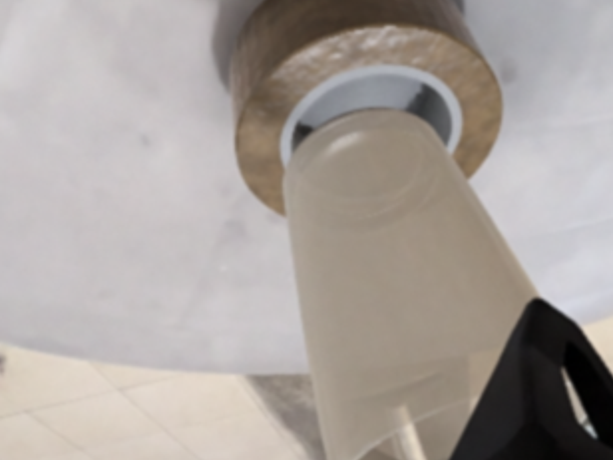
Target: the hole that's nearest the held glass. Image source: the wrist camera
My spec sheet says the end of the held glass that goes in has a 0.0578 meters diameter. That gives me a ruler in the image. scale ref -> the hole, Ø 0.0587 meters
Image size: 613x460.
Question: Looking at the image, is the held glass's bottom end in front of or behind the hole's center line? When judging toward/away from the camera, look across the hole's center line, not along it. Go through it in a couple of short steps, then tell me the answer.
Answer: Leading end at (362, 168), hole at (372, 140)
Gap along the axis ≈ 20.7 mm
Pushed straight in, it lands at (351, 127)
Its miss has a component of 18.6 px toward the viewer
Scale that way ≈ 2.06 px/mm
Offset = 18.6 / 2.06 = 9.0 mm
Answer: in front
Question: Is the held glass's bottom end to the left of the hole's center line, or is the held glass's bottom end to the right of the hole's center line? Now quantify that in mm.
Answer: left, 6.1 mm
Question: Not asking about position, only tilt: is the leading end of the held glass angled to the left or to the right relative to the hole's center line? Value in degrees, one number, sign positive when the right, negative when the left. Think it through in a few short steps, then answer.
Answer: Leading end at (362, 168)
50 mm back along its center line: (407, 289)
If it were straight, that would be at (396, 292)
The difference has a component of 11.0 px to the right
At about 3.55 px/mm, that's 11.0 / 3.55 = 3.1 mm
Its rear end leans asin(3.1 / 50) = 4° that way, so its leading end points to the left
Answer: -4
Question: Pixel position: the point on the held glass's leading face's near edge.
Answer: (344, 110)
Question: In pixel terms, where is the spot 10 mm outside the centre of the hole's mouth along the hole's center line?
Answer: (378, 159)
